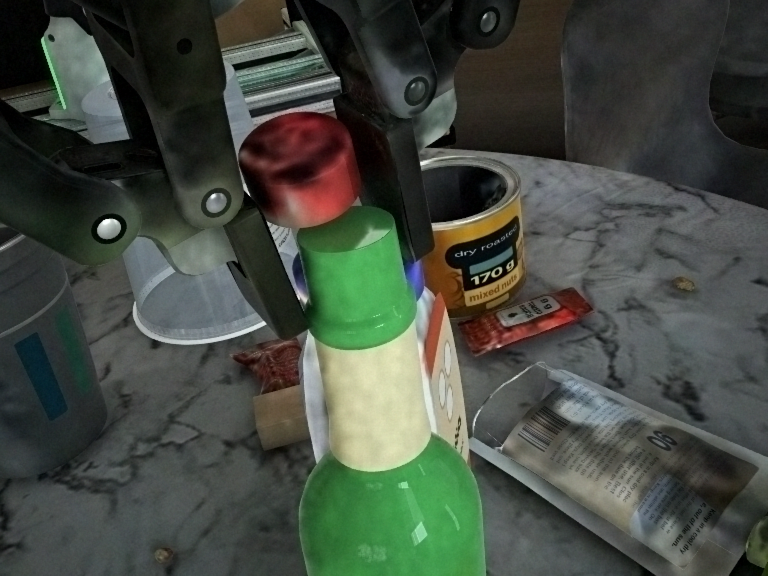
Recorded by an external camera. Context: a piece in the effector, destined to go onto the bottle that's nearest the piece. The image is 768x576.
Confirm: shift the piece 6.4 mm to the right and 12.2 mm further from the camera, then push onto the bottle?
No. That move goes the wrong way. Swing the piece's top 17° further from the camera, pivoting on its leading end. Shift the piece 6.4 mm to the right and 12.2 mm nearer to the camera. Then slide it straight on.
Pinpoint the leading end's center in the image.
(306, 190)
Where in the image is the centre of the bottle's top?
(345, 227)
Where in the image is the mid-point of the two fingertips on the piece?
(340, 274)
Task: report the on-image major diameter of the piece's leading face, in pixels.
110 px
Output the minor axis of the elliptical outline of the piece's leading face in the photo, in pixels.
72 px
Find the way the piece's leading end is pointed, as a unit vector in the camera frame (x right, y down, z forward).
[0.13, 0.65, 0.74]
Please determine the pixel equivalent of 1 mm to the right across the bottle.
4.7
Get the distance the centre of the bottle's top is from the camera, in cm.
17.1 cm
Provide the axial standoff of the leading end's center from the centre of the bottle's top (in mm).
5.0 mm
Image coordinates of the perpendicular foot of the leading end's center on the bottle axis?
(340, 206)
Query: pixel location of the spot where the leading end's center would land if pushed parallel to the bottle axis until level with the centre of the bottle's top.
(311, 210)
